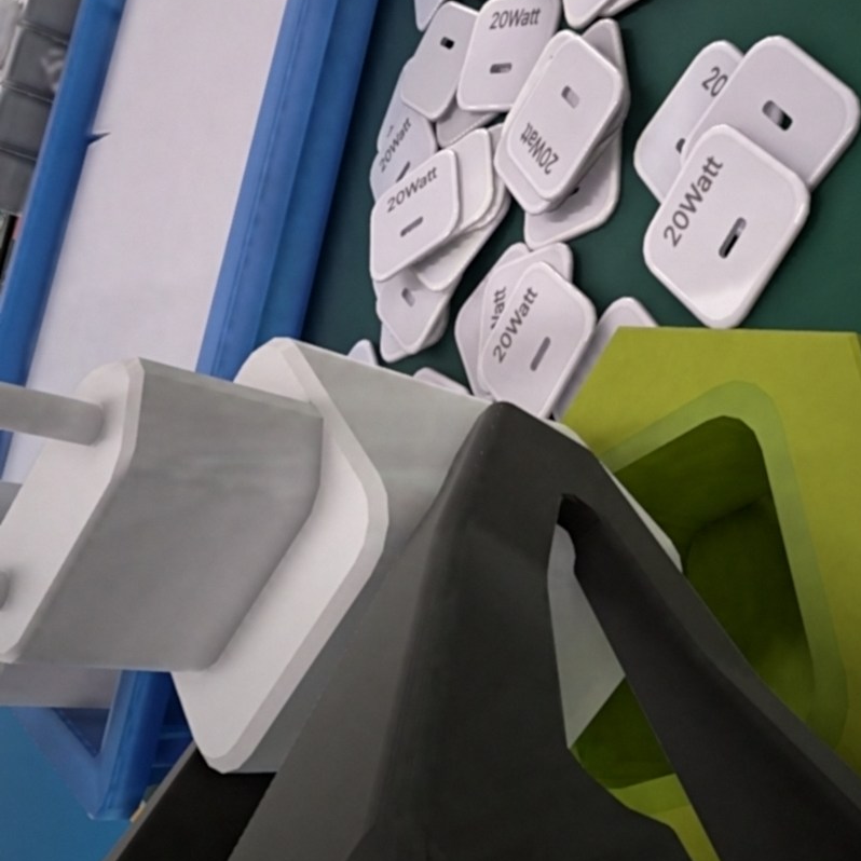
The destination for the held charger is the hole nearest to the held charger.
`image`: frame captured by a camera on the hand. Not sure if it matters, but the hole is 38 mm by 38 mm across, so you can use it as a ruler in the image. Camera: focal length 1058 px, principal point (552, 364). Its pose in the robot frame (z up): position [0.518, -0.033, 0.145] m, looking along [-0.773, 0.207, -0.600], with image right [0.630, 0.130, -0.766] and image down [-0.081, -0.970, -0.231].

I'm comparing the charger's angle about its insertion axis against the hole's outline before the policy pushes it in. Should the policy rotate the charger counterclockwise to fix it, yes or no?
No.
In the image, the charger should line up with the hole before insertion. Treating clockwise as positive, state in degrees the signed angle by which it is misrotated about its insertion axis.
-31°
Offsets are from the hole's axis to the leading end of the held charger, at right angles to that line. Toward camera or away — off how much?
12 mm away from the camera.
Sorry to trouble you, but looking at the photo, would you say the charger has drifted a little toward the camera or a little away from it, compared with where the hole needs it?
away
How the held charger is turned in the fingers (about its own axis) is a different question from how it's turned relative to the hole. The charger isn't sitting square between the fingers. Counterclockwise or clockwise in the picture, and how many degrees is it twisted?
Counterclockwise, 14°
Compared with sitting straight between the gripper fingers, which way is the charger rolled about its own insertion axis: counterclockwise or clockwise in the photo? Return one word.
counterclockwise
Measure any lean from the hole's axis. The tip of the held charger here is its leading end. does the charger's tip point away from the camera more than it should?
yes
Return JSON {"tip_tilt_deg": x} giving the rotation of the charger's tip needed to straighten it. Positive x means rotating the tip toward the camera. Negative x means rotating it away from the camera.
{"tip_tilt_deg": 8}
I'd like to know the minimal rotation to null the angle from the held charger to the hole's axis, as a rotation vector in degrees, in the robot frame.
[1, -8, 0]
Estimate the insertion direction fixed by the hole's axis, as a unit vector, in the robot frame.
[0.00, 0.00, -1.00]
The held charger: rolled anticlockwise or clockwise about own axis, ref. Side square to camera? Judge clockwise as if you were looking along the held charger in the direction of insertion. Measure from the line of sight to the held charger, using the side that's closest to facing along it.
Clockwise
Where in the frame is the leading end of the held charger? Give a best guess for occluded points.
(549, 587)
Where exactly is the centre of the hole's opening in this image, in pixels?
(664, 602)
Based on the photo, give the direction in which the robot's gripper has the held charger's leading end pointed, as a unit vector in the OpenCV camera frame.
[0.67, 0.25, 0.70]
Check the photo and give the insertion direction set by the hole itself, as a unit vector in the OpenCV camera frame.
[0.77, 0.23, 0.60]
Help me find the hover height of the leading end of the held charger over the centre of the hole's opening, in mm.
8
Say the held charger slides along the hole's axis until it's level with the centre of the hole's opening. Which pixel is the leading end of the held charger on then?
(596, 593)
